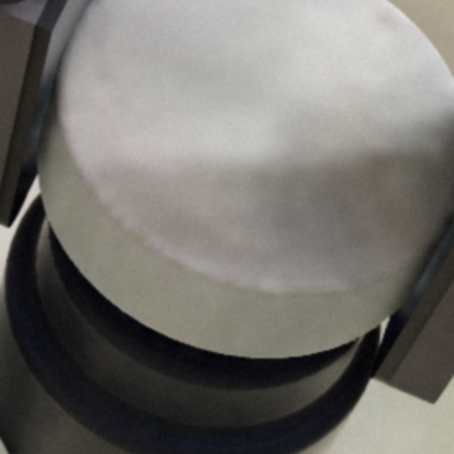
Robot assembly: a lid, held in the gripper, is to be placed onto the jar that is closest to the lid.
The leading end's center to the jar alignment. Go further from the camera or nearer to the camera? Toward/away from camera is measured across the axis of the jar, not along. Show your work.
Leading end at (238, 182), jar at (222, 227)
Gap along the axis ≈ 5.6 mm
Pushed straight on, it lands at (225, 214)
Its miss has a component of 13.3 px further from the camera
Scale that way ≈ 8.1 px/mm
Offset = 13.3 / 8.1 = 1.6 mm
Answer: nearer
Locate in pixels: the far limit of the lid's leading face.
(295, 38)
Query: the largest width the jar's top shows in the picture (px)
341 px
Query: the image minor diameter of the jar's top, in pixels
272 px
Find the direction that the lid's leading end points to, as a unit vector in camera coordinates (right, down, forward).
[-0.19, 0.57, 0.80]
